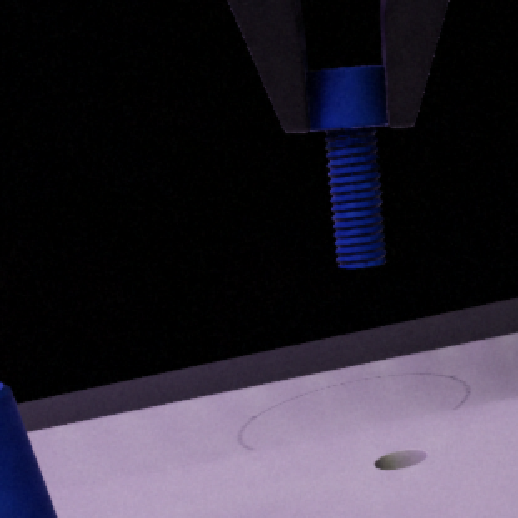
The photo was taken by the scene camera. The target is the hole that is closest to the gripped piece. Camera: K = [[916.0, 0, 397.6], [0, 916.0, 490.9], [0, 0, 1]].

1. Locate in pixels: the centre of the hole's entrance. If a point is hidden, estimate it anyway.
[400, 458]
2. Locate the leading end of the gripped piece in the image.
[362, 264]
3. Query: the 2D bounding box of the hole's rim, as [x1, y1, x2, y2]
[375, 449, 426, 469]
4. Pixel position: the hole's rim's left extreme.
[374, 464]
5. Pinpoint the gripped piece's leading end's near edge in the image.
[362, 268]
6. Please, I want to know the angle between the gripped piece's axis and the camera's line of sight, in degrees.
82
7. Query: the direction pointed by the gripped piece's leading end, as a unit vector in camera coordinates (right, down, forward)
[0.07, 0.93, 0.37]
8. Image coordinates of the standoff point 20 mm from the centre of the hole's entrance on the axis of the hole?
[377, 345]
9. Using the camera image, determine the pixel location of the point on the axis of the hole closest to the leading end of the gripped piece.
[361, 266]
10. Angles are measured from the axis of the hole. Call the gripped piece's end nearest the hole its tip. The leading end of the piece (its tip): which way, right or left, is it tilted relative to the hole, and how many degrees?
Left, 7°
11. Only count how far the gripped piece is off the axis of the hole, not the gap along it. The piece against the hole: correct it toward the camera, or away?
toward the camera
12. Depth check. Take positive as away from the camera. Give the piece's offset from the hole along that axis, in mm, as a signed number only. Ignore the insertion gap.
+2.2
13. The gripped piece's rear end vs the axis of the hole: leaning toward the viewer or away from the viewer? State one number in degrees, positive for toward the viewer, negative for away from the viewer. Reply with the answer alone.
1
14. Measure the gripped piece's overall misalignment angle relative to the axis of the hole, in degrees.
7
